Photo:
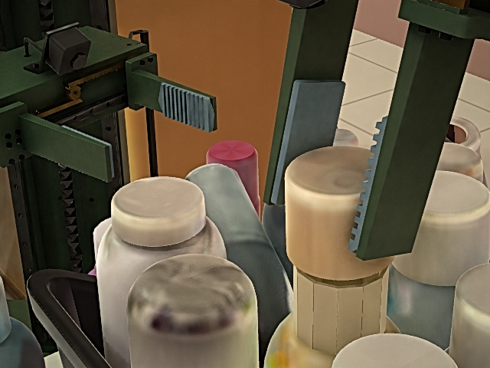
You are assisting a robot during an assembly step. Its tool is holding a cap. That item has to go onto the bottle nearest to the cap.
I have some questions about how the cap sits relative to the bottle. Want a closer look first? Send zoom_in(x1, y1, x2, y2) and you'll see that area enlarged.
zoom_in(230, 120, 450, 340)
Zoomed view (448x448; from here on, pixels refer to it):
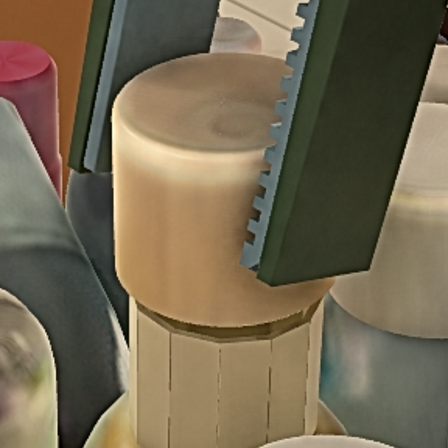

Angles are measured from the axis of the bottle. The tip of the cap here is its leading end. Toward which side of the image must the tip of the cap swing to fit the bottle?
Left

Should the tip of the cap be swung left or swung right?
It should be swung left.

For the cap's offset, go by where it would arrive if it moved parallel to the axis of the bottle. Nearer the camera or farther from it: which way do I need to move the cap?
Nearer the camera.

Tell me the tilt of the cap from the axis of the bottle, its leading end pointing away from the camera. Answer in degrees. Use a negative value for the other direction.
+2

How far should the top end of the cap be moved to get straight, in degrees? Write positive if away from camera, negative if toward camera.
+2°
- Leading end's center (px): (227, 262)
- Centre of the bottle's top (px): (226, 288)
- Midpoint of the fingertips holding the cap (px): (214, 210)
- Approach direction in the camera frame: [0.02, 0.88, 0.47]
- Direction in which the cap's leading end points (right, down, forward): [0.07, 0.87, 0.49]
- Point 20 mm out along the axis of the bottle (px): (230, 188)
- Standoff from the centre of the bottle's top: 3.2 mm
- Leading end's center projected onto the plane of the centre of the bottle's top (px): (226, 278)
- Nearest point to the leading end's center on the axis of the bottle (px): (227, 272)
